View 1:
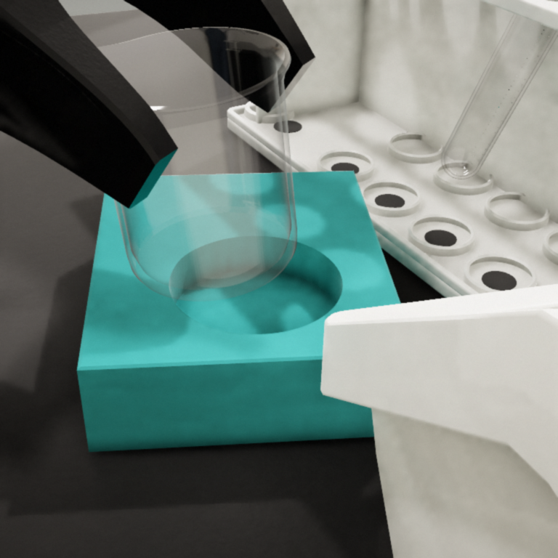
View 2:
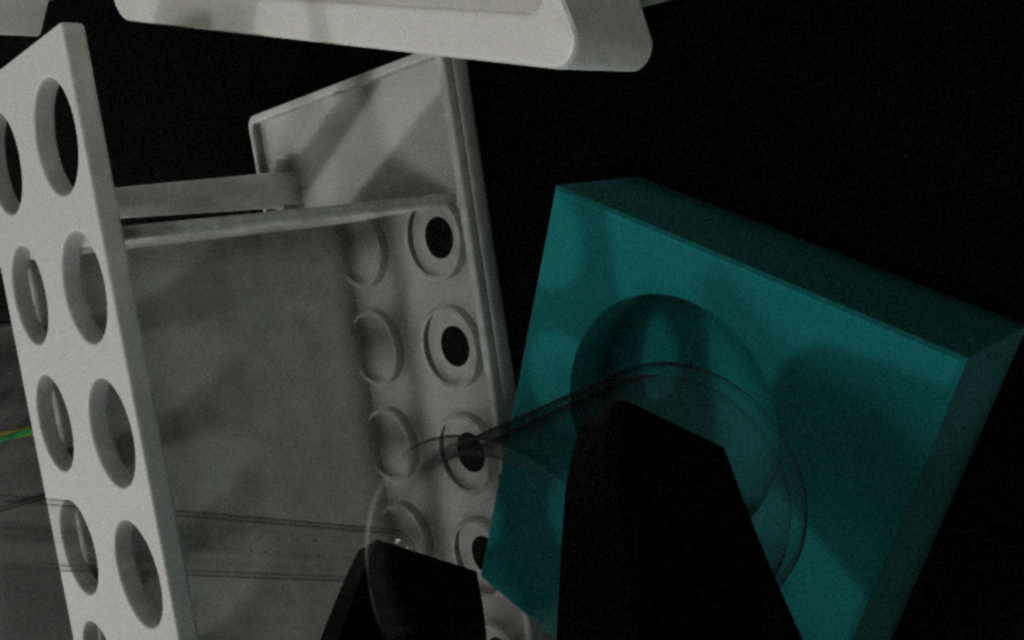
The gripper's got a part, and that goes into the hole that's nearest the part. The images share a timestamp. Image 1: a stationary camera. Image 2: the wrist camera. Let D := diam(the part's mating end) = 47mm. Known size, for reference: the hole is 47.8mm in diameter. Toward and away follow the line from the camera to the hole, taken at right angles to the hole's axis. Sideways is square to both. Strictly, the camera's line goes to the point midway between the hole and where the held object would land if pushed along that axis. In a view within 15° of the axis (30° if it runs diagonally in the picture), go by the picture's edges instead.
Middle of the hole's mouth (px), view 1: (255, 280)
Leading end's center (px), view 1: (214, 253)
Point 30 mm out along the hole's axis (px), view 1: (255, 184)
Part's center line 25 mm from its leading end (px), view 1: (201, 174)
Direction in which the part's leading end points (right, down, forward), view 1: [0.09, 0.81, 0.58]
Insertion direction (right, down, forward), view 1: [-0.02, 0.83, 0.56]
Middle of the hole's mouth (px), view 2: (664, 418)
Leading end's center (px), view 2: (687, 483)
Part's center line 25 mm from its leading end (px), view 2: (612, 535)
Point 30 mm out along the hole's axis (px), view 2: (559, 462)
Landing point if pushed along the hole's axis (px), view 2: (704, 474)
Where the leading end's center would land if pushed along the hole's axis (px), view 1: (214, 270)
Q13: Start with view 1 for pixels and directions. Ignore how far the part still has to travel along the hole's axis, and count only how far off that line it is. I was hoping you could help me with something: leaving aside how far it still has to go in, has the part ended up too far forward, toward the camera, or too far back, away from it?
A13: back
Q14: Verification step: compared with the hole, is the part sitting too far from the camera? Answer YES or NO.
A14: YES
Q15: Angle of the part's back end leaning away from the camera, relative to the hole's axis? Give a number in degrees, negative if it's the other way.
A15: -1
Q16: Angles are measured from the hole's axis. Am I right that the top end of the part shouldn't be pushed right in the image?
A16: No
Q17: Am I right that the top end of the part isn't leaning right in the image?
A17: Yes
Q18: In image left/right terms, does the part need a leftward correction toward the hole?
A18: No
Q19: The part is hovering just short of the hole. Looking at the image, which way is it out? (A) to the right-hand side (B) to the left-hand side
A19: B
